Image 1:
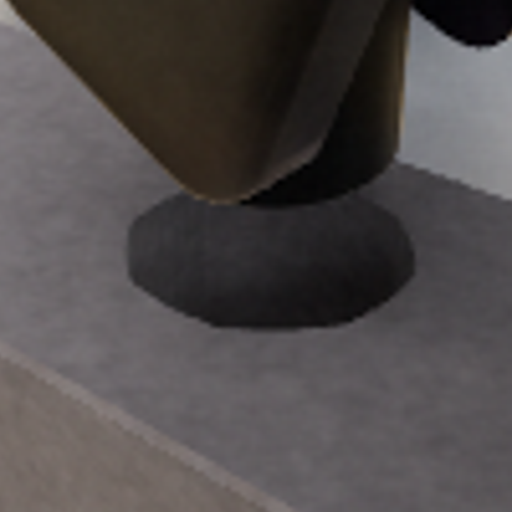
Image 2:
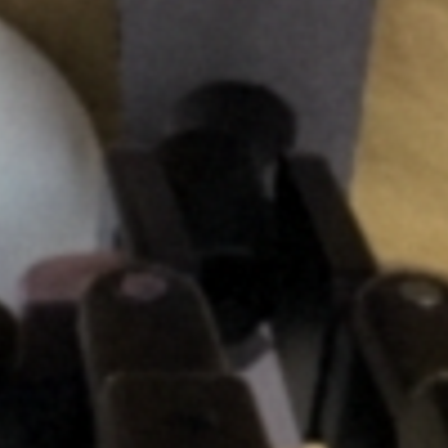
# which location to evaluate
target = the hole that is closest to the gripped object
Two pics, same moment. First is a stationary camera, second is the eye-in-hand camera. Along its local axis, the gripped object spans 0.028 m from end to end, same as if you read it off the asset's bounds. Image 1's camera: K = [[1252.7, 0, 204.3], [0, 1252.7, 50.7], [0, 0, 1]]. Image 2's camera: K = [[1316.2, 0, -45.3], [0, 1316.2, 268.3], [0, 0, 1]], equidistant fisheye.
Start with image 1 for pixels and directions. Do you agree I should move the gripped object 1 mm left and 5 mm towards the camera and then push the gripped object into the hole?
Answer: No. Swing the gripped object's back end 4° right and 6° away from the camera, pivoting on its leading end. Then make that move, and guide it straight in.
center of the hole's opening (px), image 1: (268, 246)
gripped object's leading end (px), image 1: (280, 141)
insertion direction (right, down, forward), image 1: [0.00, 0.92, 0.38]
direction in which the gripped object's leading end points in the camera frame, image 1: [0.08, 0.88, 0.47]
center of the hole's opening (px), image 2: (232, 129)
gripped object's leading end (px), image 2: (202, 166)
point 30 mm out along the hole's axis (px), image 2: (228, 301)
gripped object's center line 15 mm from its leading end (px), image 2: (212, 249)
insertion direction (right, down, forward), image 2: [0.15, -0.77, 0.61]
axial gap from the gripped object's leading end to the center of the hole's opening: 5 mm
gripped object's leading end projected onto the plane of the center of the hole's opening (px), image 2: (203, 139)
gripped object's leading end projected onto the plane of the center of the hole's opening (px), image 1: (278, 209)

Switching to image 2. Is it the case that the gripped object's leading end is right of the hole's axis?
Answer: no
